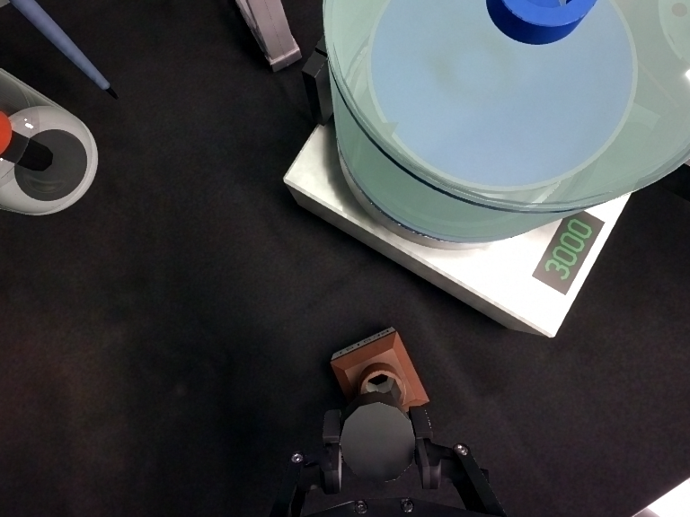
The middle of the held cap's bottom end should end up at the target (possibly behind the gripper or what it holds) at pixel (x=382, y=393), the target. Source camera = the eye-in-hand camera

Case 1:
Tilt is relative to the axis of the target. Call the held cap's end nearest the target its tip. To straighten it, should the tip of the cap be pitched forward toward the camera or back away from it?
The tip should be pitched forward toward the camera.
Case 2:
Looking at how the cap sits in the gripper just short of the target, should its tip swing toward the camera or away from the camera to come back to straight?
Its tip should swing 2.6° toward the camera.
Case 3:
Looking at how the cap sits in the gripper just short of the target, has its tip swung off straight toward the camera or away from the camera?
Its tip has swung 2.6° away from the camera.
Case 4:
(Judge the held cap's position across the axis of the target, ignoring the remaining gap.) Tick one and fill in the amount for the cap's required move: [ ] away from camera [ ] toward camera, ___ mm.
Toward camera, 14 mm
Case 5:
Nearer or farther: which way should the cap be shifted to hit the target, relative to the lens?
Nearer
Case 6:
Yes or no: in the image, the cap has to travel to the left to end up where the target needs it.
No
